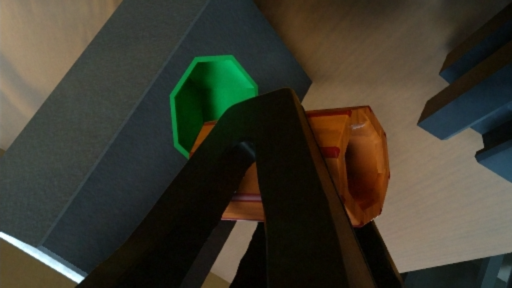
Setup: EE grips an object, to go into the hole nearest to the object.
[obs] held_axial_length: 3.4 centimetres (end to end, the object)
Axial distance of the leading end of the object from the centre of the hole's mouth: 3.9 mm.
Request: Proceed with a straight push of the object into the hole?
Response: Not yet. Swing the object's back end 6° down in the image and 8° toward the camera, pivoting on its leading end. Shift the object 12 mm up in the image. Then push it straight in.
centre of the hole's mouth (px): (218, 113)
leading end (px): (223, 167)
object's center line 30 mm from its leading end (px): (346, 165)
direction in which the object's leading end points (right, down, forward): [-0.80, 0.04, 0.60]
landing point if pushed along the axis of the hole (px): (211, 165)
